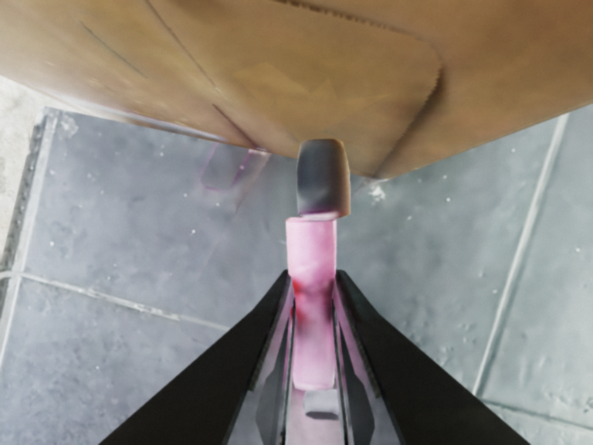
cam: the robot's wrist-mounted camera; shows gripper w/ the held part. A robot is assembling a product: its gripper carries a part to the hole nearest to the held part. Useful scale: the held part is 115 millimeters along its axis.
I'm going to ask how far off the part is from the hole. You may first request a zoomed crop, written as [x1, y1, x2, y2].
[250, 235, 460, 445]
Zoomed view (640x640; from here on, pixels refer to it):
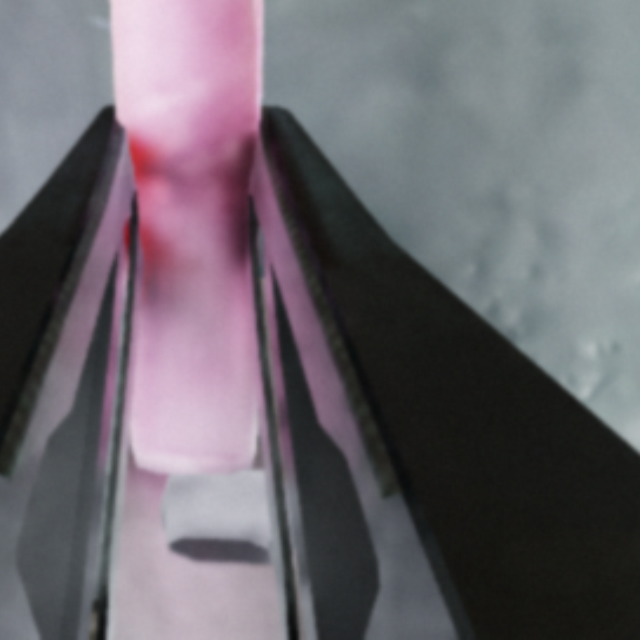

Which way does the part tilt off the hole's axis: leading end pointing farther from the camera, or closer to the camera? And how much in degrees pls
12.7° closer

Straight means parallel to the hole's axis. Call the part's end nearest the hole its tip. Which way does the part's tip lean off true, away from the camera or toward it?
Toward

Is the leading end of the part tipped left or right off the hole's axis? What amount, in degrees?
5.8° right

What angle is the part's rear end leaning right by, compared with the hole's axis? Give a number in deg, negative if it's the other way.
-5.8

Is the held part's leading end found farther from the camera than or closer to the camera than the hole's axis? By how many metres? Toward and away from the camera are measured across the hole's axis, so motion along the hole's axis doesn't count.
0.0061 m farther
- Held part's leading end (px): (193, 444)
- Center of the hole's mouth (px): (228, 513)
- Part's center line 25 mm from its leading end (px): (191, 323)
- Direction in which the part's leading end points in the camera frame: [0.04, 0.96, 0.29]
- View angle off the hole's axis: 21.5°
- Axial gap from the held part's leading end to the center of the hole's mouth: 0.0054 m
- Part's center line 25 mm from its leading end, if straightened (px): (201, 359)
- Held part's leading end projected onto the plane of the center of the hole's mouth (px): (192, 459)
